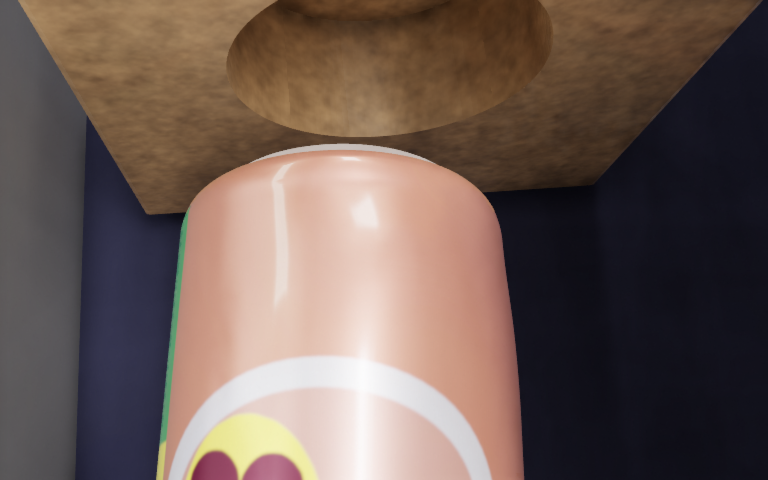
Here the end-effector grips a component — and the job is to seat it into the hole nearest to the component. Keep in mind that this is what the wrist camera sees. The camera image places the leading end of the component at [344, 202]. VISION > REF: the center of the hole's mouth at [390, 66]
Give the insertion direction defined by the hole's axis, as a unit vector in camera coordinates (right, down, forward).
[-0.10, -0.95, 0.29]
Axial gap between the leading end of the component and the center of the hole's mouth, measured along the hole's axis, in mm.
27.8 mm
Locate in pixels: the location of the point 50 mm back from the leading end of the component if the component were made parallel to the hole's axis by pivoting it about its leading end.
[367, 443]
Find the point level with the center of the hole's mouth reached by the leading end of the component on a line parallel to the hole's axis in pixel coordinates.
[333, 86]
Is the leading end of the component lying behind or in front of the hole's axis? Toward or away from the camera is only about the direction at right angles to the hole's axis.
Behind
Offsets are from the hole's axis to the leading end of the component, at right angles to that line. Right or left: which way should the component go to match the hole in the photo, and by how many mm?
Right, 12.9 mm
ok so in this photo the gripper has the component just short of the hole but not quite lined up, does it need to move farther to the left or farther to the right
farther to the right
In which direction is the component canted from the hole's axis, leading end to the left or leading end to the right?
Right
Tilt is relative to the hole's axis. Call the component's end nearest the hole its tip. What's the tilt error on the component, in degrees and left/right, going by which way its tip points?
5° right
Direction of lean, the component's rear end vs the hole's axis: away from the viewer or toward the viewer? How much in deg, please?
Toward, 6°
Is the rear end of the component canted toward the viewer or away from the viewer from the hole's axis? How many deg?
Toward, 6°
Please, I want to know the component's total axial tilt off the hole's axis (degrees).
8°
